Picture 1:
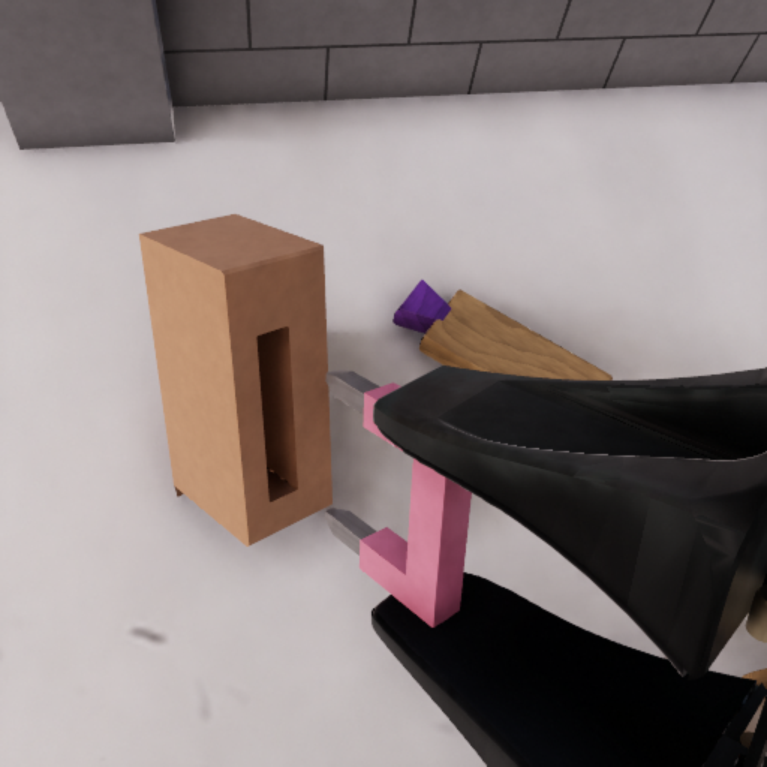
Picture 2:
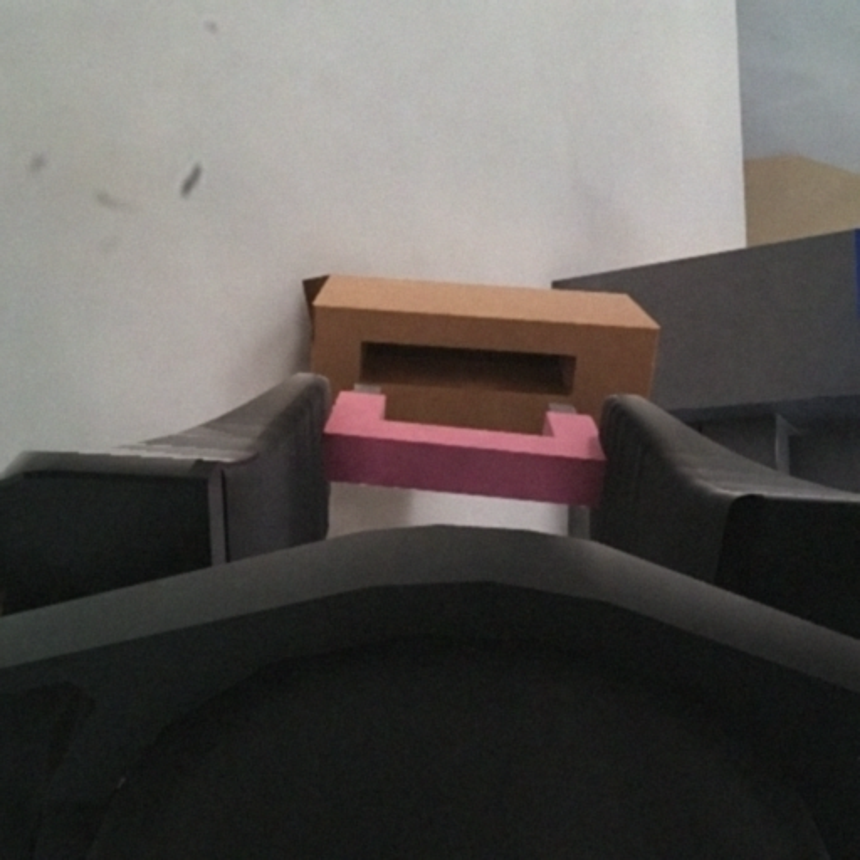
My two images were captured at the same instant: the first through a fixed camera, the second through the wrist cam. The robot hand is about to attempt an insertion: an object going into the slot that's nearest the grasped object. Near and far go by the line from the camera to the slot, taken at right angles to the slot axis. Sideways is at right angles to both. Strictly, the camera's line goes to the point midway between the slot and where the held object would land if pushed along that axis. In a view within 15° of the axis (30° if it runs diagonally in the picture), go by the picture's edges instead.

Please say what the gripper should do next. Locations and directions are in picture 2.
Shift the object 1.7 mm right and 1.5 mm closer to the camera. Then push it straight in.
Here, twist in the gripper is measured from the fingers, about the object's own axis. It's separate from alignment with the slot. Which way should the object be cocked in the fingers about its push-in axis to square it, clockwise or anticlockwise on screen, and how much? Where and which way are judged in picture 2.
anticlockwise, 2.6°
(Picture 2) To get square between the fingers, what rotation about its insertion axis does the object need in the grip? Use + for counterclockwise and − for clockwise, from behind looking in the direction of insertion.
2.6°
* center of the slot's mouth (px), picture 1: [278, 417]
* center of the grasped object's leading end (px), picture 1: [328, 447]
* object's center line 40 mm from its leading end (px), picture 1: [455, 533]
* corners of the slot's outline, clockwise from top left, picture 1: [256, 336], [288, 325], [298, 489], [269, 503]
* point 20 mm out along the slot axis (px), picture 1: [331, 450]
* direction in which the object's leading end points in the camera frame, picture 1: [-0.65, -0.36, 0.67]
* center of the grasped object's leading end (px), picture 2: [462, 400]
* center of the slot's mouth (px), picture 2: [467, 368]
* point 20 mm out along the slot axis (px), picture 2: [471, 396]
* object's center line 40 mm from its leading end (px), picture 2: [464, 470]
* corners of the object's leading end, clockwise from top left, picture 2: [361, 382], [564, 402], [562, 417], [360, 397]
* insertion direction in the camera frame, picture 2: [0.00, -0.32, 0.95]
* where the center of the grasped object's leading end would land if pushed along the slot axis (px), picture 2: [460, 376]
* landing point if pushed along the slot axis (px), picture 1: [285, 420]
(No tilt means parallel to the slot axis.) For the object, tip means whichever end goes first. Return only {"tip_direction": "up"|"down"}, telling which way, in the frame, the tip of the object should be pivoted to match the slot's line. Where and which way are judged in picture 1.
{"tip_direction": "down"}
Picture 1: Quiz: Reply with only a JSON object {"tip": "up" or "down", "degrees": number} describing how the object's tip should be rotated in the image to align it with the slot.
{"tip": "down", "degrees": 1.9}
